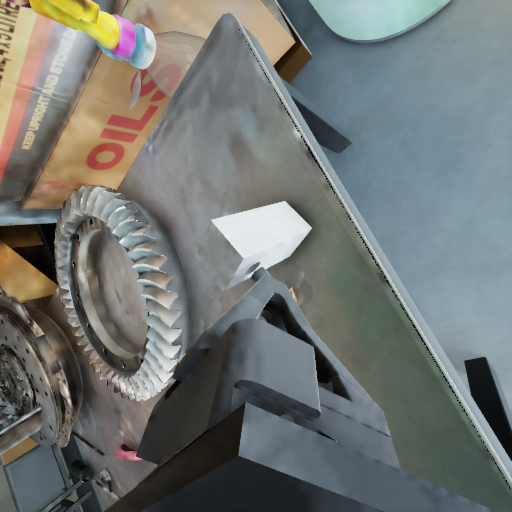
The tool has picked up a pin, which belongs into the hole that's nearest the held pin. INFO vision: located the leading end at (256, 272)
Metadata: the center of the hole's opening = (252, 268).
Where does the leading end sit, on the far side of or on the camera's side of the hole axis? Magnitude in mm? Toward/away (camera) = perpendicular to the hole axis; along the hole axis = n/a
Hard to tell from this view: somewhere between 17.0 mm to the camera's side and 6.0 mm to the camera's side. I'd look again from closer, or from another side.
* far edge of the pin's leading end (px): (258, 273)
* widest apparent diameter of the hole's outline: 20 px
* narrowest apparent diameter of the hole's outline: 5 px
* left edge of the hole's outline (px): (245, 274)
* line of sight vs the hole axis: 75°
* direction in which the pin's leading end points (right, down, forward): [-0.64, -0.71, 0.30]
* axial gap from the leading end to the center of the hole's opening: 6.0 mm
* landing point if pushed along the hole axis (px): (250, 264)
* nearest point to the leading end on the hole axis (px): (258, 275)
